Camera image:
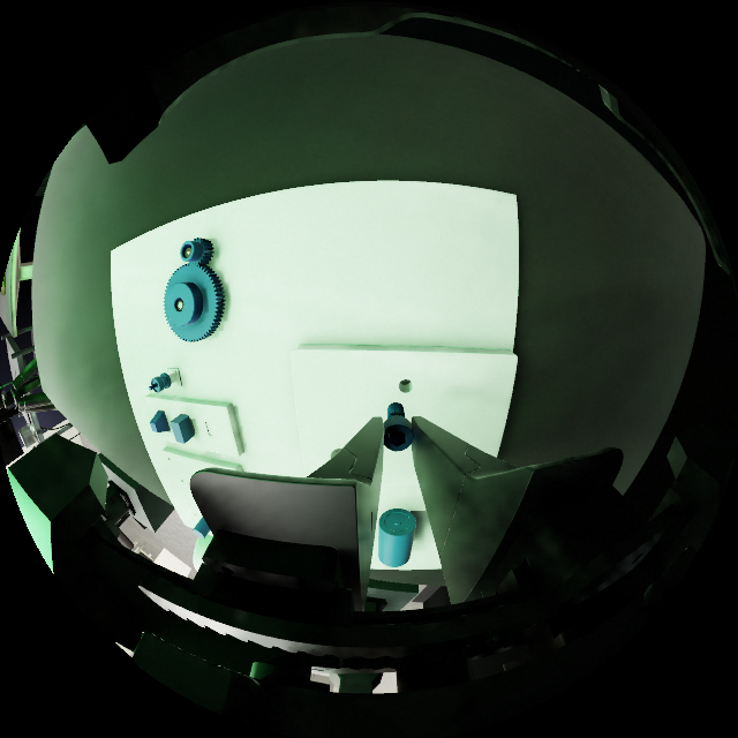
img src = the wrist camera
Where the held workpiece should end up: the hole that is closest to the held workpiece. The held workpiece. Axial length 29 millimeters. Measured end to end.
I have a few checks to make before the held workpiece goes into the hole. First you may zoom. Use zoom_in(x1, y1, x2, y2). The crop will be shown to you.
zoom_in(340, 330, 460, 450)
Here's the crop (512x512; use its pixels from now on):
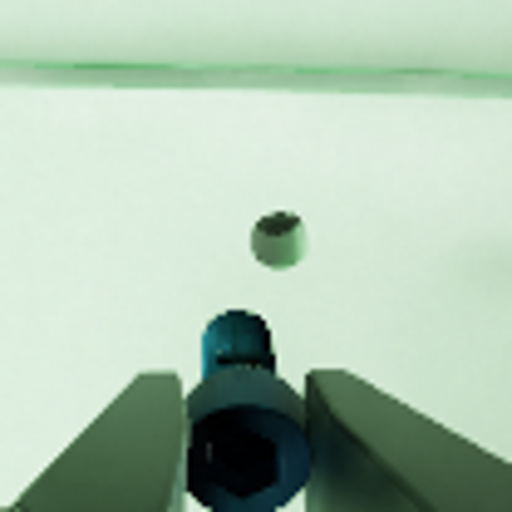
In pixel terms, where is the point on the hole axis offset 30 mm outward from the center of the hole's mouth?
[293, 327]
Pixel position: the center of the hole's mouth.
[280, 240]
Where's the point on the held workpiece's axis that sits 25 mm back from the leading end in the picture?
[241, 449]
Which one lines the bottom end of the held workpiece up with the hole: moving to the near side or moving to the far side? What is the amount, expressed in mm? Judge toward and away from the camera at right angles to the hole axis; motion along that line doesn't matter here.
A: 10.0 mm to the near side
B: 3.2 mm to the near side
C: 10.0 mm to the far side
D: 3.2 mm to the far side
D
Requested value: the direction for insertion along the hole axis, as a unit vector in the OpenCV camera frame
[0.08, -0.30, 0.95]
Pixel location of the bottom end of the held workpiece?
[236, 339]
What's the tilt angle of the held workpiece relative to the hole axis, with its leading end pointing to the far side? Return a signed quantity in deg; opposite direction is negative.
0.9
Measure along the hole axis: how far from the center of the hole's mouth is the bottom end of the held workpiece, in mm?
38.2 mm
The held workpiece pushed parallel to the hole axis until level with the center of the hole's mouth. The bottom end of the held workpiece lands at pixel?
[232, 225]
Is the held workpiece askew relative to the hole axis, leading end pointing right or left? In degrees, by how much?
Left, 0.5°
